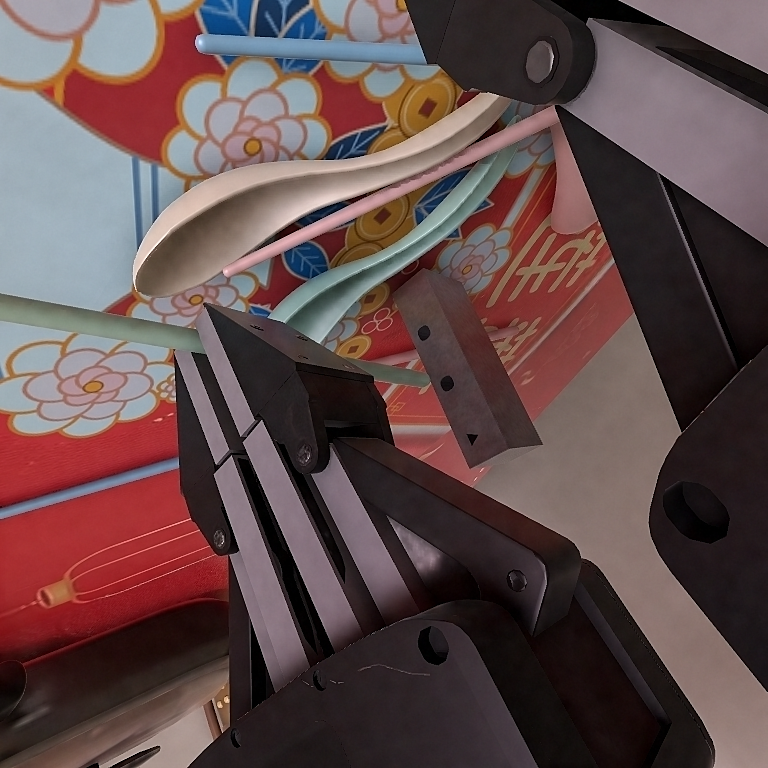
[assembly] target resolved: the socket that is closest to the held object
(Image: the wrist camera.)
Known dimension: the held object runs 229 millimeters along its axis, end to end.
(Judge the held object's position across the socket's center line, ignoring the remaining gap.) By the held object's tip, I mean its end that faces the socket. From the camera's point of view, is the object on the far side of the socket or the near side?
The near side
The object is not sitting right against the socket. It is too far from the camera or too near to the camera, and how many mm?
Too near to the camera, by 2.8 mm.
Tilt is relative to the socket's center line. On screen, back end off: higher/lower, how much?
Higher, 3°
